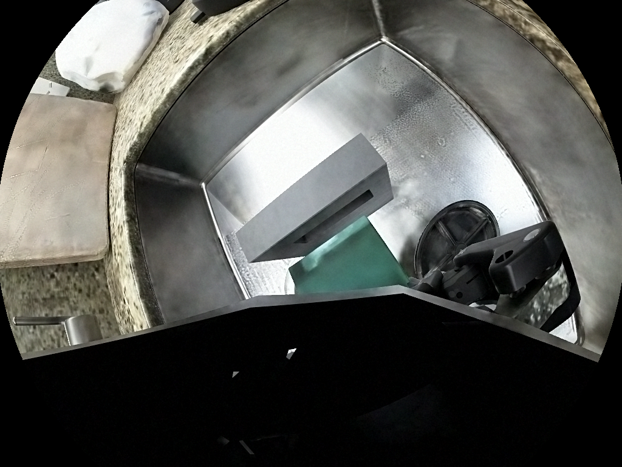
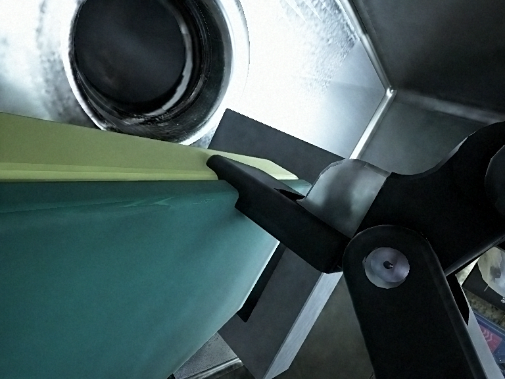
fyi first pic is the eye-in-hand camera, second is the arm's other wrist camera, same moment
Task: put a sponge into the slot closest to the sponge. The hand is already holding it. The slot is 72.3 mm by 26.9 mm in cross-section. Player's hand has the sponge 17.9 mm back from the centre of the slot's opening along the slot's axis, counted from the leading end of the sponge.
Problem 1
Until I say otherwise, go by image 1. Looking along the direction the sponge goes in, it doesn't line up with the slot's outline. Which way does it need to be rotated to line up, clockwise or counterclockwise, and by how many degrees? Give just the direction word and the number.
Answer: counterclockwise 3
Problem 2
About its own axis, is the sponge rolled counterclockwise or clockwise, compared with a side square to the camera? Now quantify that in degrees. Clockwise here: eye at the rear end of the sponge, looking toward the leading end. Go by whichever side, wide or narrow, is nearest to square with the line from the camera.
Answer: 14 degrees counterclockwise
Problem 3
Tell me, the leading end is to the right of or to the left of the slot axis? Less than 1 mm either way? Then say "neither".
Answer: Left
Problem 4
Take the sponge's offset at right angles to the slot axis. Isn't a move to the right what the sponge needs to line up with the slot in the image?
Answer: Yes
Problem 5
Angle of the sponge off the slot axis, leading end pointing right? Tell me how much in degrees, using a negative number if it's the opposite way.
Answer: 1
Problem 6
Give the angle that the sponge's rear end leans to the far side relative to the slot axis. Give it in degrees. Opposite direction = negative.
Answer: -19
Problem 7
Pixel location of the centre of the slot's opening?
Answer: [334, 219]
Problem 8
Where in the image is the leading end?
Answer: [331, 247]
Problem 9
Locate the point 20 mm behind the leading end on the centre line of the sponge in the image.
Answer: [342, 268]
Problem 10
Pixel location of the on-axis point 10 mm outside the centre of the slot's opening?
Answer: [341, 229]
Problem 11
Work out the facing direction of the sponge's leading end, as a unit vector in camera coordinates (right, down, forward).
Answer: [-0.38, -0.74, 0.55]
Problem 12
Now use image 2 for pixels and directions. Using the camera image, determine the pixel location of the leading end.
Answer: [254, 234]
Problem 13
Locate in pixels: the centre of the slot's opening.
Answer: [258, 253]
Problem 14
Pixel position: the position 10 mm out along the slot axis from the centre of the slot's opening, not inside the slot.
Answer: [247, 253]
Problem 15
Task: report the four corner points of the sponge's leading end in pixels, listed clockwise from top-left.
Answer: [267, 158], [313, 185], [242, 307], [204, 277]
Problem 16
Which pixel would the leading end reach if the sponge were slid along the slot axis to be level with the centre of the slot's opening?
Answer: [274, 236]
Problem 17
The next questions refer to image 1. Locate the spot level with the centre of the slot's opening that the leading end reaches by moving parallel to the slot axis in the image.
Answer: [319, 227]
